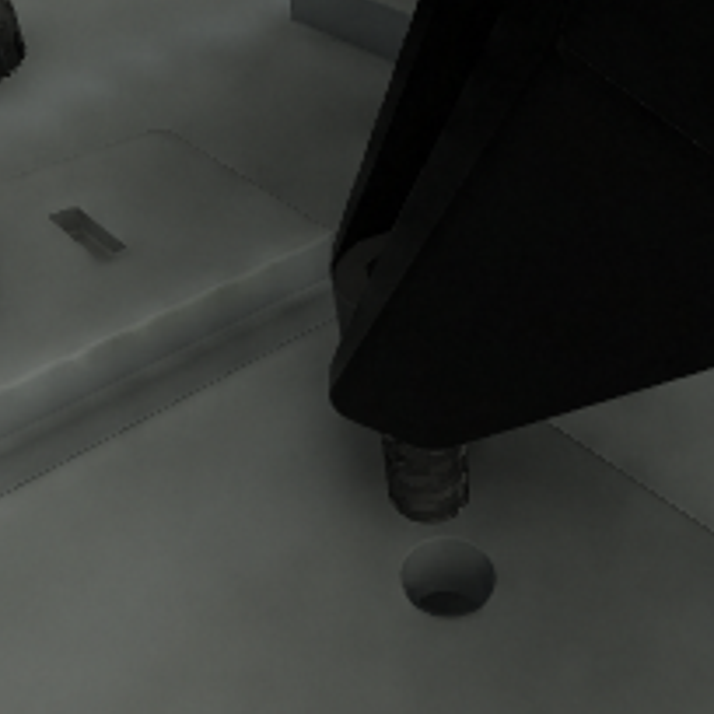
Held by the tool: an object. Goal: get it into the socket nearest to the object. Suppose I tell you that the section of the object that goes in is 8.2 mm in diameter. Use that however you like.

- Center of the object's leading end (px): (429, 494)
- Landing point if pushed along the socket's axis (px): (428, 497)
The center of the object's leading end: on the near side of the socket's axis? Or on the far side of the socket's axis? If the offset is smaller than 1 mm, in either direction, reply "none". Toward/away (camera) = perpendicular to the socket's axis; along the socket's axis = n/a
Far side
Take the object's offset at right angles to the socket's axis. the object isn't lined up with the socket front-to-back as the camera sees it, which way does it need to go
forward, toward the camera
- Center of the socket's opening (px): (447, 574)
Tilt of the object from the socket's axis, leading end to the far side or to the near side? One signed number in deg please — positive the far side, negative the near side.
0
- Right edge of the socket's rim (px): (494, 575)
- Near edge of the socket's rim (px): (447, 615)
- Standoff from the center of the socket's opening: 0.5 mm
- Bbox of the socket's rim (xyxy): [401, 537, 494, 615]
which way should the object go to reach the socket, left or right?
right
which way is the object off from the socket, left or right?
left
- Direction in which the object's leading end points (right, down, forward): [0.04, 0.75, 0.66]
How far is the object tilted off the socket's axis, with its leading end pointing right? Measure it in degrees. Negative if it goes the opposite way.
4
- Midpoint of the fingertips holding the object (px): (385, 360)
